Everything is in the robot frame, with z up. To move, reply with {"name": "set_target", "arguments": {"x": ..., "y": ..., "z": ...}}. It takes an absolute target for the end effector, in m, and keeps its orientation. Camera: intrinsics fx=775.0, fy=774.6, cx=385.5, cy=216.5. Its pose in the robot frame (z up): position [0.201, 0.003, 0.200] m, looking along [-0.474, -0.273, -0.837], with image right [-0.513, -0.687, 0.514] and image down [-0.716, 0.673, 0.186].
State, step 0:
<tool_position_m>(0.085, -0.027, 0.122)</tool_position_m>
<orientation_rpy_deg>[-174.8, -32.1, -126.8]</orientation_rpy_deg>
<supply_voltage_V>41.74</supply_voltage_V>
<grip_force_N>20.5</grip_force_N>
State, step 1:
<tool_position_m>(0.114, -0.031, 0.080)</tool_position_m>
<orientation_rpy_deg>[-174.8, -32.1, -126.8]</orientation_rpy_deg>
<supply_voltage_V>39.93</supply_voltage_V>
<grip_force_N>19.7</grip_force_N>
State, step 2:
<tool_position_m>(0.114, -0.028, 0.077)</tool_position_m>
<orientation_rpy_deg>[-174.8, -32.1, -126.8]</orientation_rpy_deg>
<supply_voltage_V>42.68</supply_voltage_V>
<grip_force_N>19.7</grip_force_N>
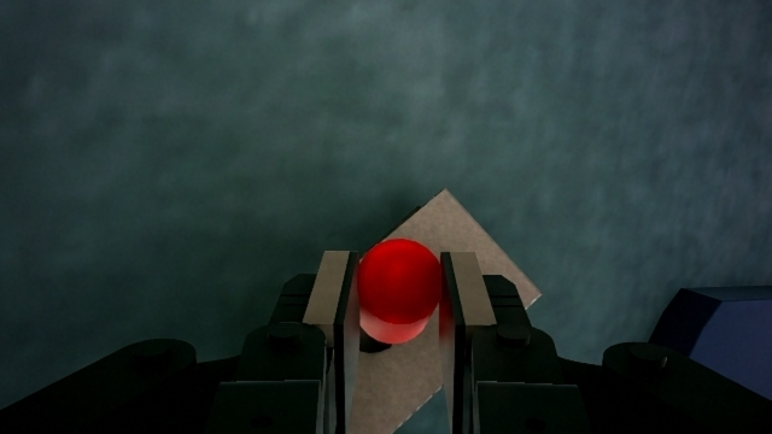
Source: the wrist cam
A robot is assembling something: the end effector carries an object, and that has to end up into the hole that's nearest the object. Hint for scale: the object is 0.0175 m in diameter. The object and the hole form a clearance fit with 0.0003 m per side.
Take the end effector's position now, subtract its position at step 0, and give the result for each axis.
(0.029, -0.001, -0.045)
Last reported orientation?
[-174.8, -32.1, -126.8]
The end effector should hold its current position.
{"name": "set_target", "arguments": {"x": 0.114, "y": -0.028, "z": 0.077}}
